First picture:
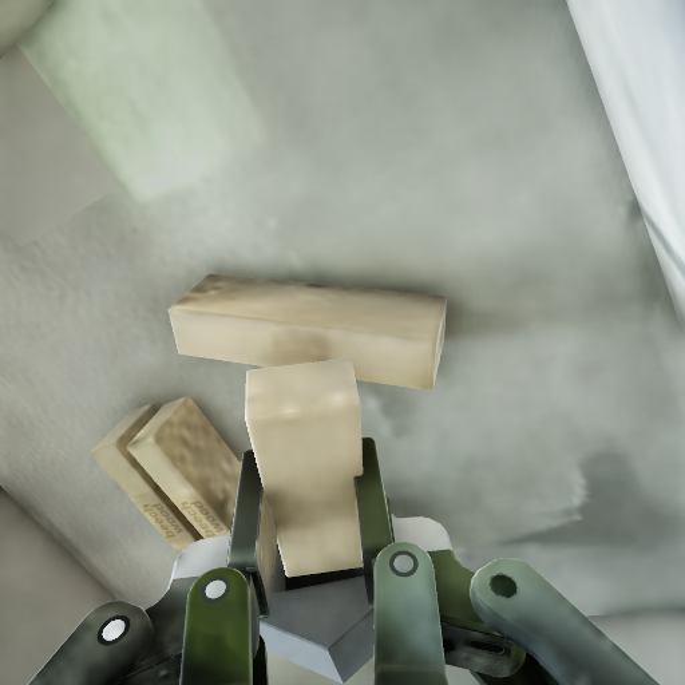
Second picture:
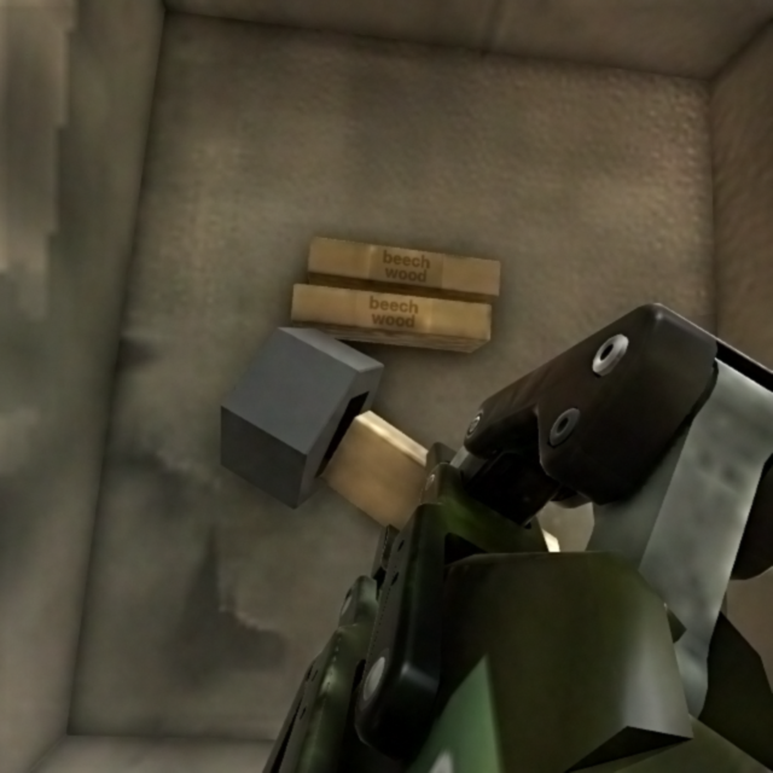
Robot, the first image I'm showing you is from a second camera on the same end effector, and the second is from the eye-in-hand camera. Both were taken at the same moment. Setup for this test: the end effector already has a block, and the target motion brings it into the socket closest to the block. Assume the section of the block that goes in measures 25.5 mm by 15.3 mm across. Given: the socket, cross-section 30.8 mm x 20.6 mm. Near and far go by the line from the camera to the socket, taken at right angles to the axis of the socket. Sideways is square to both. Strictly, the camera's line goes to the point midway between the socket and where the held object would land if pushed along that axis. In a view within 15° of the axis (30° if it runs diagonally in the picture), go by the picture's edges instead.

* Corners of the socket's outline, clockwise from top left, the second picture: (351, 398), (370, 390), (335, 463), (312, 480)

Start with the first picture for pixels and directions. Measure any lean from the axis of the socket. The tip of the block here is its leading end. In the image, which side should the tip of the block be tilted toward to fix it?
Right

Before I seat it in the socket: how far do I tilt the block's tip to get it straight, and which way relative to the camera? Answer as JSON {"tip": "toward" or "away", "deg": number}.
{"tip": "toward", "deg": 2}

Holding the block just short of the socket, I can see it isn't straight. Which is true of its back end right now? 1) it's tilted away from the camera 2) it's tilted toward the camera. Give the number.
2
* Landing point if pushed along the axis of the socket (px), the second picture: (339, 440)

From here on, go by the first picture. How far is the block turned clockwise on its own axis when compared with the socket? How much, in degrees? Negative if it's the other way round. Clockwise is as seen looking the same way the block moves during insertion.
1

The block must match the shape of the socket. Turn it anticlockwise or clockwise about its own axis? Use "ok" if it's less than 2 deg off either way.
ok
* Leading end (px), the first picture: (324, 549)
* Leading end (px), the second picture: (344, 443)
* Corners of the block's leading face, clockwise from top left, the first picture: (284, 532), (360, 522), (366, 567), (285, 578)
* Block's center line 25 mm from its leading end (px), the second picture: (406, 485)
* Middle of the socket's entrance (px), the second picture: (342, 433)
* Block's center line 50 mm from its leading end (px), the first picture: (305, 455)
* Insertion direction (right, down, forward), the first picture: [0.15, 0.74, 0.66]
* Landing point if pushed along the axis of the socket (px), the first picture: (325, 552)
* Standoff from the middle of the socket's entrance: 2.2 mm
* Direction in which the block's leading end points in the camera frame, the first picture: [0.07, 0.74, 0.67]

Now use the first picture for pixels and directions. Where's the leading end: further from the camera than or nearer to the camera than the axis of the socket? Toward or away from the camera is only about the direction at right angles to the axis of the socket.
Nearer

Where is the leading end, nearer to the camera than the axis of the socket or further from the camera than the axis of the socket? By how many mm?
Nearer, 1.2 mm
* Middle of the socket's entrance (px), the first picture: (318, 552)

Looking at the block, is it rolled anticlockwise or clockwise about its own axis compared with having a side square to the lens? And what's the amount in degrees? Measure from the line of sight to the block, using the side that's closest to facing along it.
Clockwise, 6 deg
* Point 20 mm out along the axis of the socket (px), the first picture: (306, 519)
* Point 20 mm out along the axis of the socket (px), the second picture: (393, 462)

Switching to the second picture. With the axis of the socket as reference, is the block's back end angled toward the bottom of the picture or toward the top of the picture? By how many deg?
Down, 4 deg

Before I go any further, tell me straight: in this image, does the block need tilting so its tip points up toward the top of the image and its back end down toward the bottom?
No

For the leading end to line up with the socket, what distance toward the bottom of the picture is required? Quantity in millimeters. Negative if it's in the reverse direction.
-2.4
